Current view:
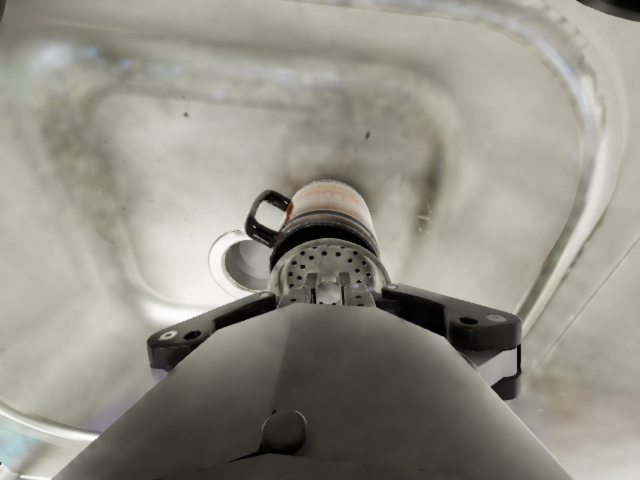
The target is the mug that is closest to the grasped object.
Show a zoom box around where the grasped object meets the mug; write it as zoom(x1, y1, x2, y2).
zoom(220, 180, 410, 370)
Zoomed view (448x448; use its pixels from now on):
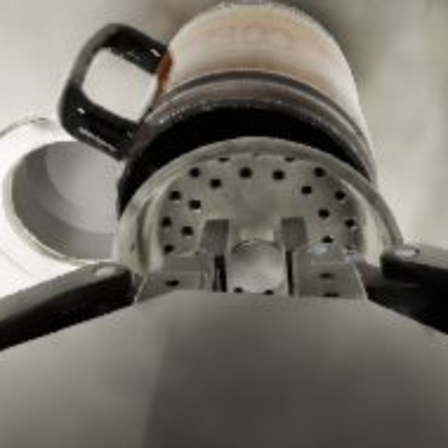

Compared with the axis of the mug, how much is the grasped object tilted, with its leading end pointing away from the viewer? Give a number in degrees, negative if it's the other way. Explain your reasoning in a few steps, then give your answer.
If it were straight, the grasped object would be seen about 37° from end-on
It's seen about 32° from end-on
Its rear end leans 37 - 32 = 5° toward the viewer, so its leading end points away from the viewer
So: 5

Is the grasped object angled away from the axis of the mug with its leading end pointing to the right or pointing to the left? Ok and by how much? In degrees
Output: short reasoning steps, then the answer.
Leading end at (257, 235)
20 mm back along its center line: (256, 273)
If it were straight, that would be at (256, 278)
The difference has a component of 0.0 px to the right
At about 3.54 px/mm, that's 0.0 / 3.54 = 0.0 mm
Its rear end leans asin(0.0 / 20) = 0° that way
So: 0°

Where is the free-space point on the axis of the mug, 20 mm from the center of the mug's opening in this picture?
(244, 262)

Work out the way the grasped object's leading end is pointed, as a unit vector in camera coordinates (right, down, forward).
[0.05, -0.40, 0.92]

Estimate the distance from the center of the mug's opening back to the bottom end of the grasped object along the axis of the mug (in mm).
6.5

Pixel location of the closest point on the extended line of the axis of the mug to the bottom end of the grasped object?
(245, 234)

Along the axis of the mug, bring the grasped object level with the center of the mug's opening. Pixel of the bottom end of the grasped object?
(257, 222)
